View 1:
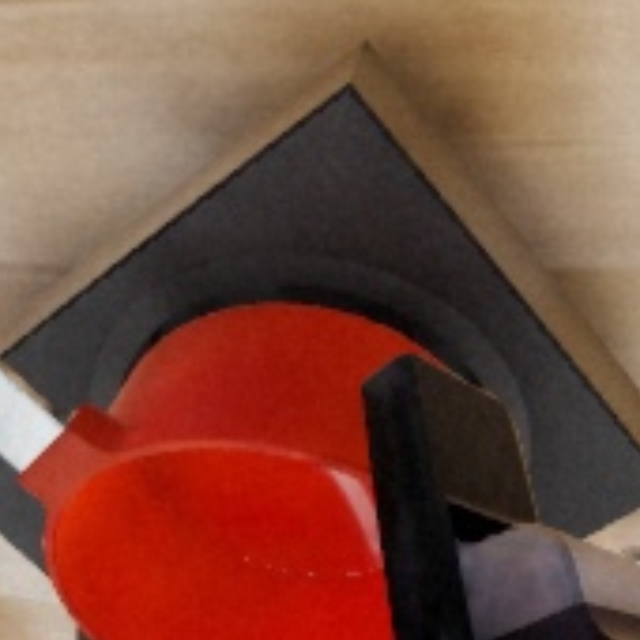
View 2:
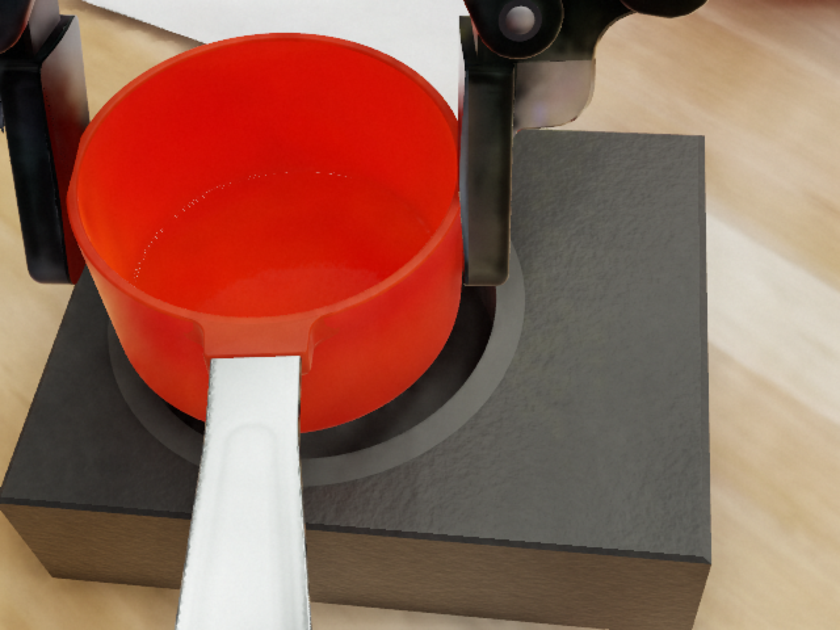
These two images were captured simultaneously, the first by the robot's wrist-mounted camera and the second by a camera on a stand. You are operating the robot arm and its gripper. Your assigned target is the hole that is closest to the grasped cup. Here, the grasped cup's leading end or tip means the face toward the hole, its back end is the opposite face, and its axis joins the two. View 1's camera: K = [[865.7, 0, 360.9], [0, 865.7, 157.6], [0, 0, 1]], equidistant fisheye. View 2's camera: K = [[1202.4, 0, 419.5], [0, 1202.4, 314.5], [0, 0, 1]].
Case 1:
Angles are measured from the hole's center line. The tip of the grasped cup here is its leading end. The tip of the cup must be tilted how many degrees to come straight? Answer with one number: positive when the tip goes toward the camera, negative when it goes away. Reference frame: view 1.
-3°
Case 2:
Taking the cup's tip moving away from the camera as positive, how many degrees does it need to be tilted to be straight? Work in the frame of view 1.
3°
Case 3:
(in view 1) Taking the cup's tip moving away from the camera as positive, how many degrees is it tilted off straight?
-3°
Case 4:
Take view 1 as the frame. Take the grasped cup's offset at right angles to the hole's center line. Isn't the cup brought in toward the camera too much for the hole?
Yes
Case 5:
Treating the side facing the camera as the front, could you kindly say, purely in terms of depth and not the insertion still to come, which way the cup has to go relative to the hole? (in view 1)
Toward the back
